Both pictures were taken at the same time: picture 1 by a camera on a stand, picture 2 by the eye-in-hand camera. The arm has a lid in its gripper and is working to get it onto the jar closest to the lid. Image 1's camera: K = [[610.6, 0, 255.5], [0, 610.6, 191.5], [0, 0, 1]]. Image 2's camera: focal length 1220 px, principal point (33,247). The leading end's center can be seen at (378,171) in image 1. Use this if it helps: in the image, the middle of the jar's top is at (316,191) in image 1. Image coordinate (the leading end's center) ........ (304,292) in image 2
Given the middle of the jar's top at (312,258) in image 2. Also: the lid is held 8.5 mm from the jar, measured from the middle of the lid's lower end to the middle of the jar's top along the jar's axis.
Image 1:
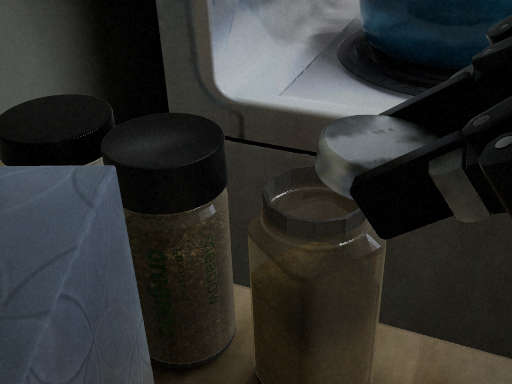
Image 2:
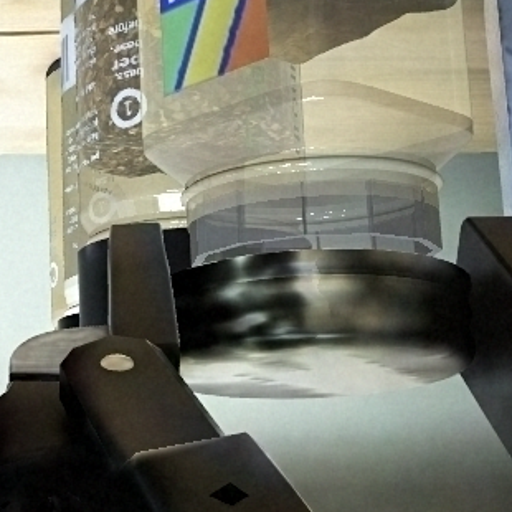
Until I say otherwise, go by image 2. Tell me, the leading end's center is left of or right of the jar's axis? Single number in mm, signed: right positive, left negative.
-1.5
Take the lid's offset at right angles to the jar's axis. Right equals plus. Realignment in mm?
1.5 mm
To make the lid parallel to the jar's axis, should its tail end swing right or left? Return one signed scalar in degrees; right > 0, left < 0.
-1
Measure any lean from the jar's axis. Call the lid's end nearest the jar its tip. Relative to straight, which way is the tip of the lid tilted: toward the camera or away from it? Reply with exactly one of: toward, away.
away
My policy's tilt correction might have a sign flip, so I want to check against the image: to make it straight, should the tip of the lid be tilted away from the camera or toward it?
The tip should be tilted toward the camera.
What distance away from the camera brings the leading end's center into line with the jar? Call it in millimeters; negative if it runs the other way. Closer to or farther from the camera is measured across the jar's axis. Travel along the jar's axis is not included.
20.9
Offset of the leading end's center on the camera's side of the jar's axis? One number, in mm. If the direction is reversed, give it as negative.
20.9
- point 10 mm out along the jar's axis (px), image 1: (317,166)
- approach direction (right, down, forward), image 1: [0.02, 0.85, 0.53]
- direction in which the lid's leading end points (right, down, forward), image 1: [-0.06, 0.83, 0.55]
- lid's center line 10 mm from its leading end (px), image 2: (309,362)
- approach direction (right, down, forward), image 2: [-0.02, -0.98, 0.20]
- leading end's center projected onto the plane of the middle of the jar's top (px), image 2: (300,232)
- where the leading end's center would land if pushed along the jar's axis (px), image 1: (376,191)
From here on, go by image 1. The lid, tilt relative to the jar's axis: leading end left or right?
left
